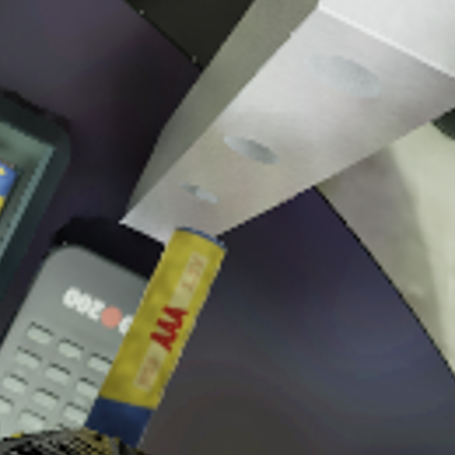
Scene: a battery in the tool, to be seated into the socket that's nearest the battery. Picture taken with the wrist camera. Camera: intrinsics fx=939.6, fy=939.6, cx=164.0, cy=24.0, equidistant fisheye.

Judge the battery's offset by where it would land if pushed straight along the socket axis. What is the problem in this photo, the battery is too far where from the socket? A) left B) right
A
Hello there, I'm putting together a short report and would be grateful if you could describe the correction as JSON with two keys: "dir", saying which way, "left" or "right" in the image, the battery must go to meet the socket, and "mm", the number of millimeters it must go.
{"dir": "right", "mm": 2.1}
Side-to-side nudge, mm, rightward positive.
2.1 mm
